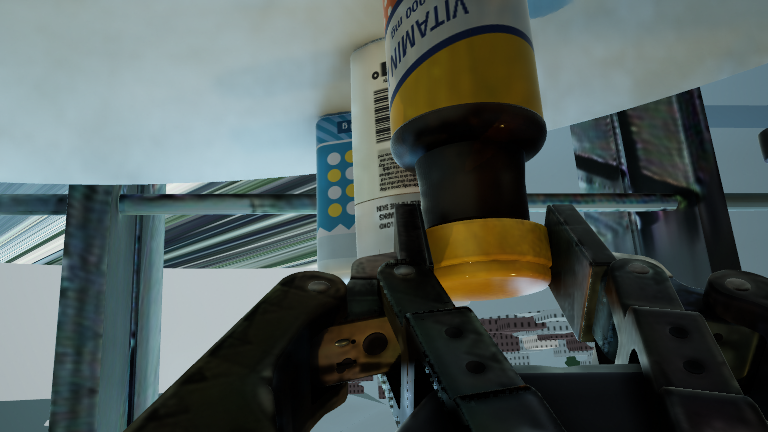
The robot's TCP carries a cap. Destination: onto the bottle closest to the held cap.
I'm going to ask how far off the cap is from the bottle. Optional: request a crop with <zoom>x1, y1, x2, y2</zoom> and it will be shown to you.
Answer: <zoom>370, 160, 570, 360</zoom>
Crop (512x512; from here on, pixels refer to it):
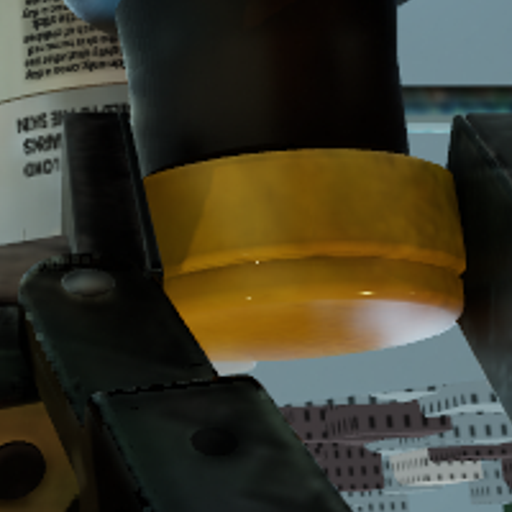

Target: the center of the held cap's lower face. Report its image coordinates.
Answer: (276, 202)

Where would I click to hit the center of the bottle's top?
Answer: (272, 179)

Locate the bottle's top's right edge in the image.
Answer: (412, 167)

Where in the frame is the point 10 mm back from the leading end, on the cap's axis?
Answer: (284, 287)

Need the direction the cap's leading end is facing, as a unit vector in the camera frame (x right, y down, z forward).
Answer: [-0.04, -0.95, 0.30]

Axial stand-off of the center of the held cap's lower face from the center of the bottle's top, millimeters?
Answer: 3.1 mm

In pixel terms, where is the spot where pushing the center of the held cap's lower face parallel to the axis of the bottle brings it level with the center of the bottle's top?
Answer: (273, 176)

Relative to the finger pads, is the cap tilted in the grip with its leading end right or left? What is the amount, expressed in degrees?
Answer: 2° left

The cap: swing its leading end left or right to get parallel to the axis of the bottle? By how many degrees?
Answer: 0°

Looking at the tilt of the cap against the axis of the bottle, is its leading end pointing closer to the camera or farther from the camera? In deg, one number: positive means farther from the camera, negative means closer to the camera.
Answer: 2

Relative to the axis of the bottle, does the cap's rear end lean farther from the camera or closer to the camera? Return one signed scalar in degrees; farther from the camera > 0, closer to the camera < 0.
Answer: -2
